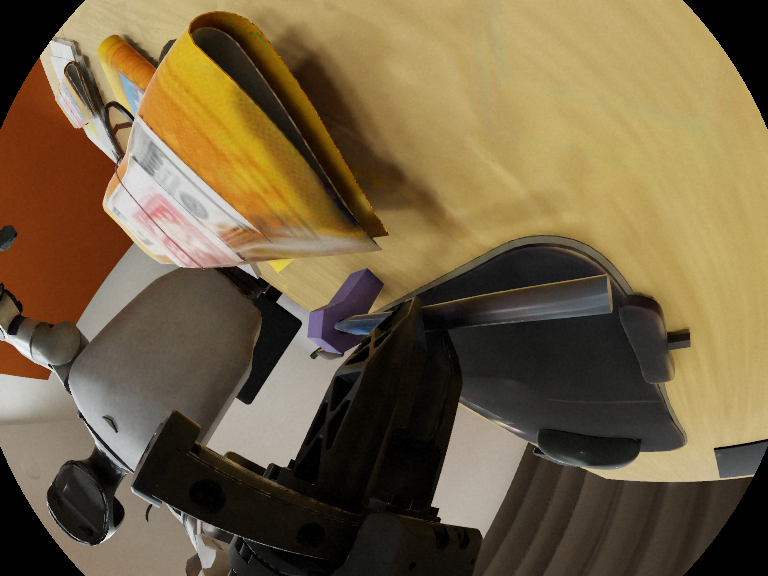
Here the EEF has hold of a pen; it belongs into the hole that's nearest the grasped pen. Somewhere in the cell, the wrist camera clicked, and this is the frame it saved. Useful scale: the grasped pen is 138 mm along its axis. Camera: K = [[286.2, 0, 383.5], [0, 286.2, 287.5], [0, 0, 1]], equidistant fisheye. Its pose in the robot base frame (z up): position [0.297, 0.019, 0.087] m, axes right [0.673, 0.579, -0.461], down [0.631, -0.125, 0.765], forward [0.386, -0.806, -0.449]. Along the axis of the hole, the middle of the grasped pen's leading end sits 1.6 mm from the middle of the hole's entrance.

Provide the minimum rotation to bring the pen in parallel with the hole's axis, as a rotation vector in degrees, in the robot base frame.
[3, 0, 0]

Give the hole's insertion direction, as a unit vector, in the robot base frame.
[0.00, -1.00, 0.00]

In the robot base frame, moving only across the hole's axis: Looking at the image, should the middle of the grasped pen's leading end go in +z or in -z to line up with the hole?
-z

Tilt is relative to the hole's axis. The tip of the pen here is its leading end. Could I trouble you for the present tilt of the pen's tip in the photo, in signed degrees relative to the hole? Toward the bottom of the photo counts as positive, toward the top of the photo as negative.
+2°

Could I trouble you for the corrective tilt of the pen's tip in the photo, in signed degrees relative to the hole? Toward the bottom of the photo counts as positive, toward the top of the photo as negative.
-2°

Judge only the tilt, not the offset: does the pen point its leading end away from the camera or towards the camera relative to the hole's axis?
Towards

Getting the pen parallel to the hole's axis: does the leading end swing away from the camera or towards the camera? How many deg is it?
Away, 2°

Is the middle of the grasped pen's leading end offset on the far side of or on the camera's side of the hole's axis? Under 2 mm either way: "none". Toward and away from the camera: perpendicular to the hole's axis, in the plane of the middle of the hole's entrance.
Camera's side

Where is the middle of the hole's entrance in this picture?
[343, 326]

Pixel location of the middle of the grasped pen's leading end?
[337, 326]

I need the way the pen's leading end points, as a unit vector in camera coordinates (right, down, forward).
[-0.61, 0.16, 0.78]

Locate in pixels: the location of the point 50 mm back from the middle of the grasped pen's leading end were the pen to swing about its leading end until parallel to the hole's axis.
[388, 325]

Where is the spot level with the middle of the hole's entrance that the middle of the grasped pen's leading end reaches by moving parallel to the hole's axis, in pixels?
[336, 326]
